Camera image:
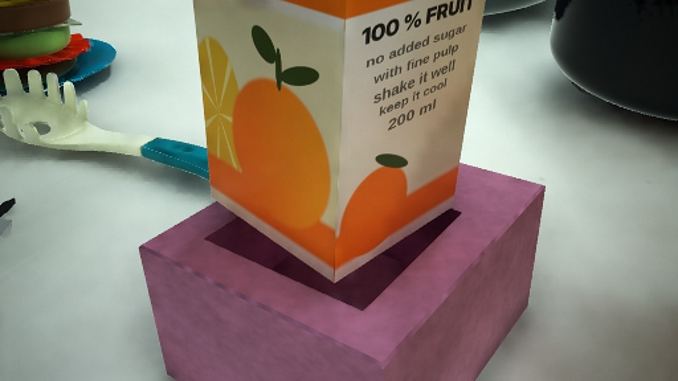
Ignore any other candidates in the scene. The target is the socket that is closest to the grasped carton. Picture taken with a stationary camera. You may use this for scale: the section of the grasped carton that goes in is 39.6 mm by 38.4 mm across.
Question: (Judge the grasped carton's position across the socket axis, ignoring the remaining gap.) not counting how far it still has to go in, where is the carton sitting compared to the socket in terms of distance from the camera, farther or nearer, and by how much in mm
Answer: farther, 5 mm
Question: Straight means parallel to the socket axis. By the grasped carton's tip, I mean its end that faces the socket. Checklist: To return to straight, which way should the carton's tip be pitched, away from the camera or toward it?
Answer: The tip should be pitched 3° toward the camera.
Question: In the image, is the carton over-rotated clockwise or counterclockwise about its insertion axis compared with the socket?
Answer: clockwise
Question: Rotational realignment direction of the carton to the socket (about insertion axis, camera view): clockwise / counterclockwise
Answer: counterclockwise
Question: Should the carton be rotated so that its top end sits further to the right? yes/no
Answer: no
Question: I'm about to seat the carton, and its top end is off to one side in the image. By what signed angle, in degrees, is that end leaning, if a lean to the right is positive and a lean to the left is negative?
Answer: 4°
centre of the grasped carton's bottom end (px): (333, 201)
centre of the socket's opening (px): (336, 225)
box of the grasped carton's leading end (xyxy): [209, 143, 456, 283]
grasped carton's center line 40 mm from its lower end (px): (339, 23)
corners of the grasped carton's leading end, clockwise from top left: (209, 197), (332, 143), (456, 205), (333, 283)
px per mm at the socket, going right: 4.6
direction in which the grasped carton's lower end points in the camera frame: [-0.03, 0.84, 0.54]
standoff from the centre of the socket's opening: 3 mm
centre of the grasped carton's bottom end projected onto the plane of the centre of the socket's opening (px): (333, 213)
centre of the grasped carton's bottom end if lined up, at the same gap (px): (335, 213)
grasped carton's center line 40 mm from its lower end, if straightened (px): (325, 20)
